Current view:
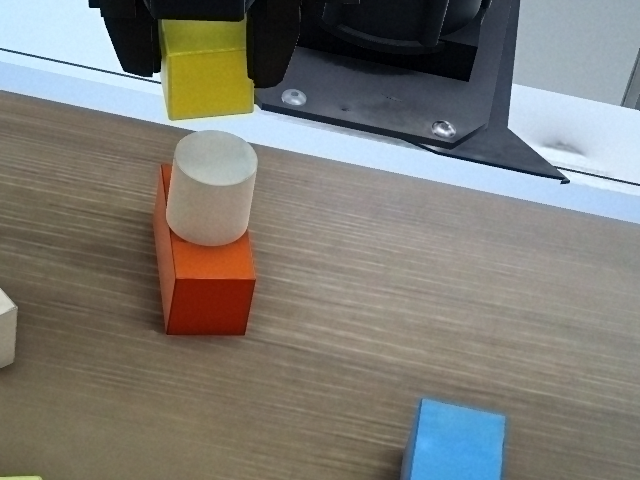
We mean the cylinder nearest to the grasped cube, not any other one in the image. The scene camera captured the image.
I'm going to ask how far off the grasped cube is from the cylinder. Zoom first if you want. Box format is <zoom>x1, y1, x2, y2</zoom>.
<zoom>80, 0, 340, 260</zoom>
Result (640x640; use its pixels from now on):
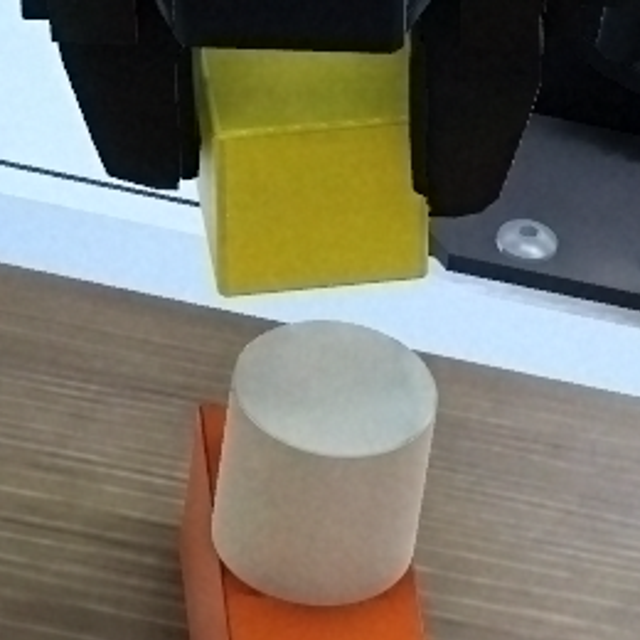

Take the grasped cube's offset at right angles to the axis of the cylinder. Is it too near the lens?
No

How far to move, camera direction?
2.6 mm toward the camera.

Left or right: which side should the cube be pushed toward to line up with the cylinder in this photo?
right

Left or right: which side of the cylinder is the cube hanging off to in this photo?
left

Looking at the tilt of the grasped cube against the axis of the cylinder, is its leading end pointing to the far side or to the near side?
far side

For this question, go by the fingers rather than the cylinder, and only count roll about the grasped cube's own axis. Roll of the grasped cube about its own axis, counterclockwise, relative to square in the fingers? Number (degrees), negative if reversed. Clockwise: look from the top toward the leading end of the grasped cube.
11

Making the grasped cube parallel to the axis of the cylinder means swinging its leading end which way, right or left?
left

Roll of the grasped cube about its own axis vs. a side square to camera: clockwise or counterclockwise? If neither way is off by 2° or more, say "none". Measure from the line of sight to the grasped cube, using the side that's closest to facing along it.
counterclockwise
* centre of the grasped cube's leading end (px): (309, 222)
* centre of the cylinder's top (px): (336, 385)
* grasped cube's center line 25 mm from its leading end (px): (308, 82)
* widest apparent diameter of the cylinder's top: 208 px
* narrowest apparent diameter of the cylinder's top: 135 px
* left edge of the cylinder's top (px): (232, 369)
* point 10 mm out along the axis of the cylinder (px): (344, 333)
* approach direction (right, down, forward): [-0.16, 0.72, 0.67]

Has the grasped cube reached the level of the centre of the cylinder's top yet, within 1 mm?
no
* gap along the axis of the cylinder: 26.7 mm
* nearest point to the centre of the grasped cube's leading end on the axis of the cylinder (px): (358, 242)
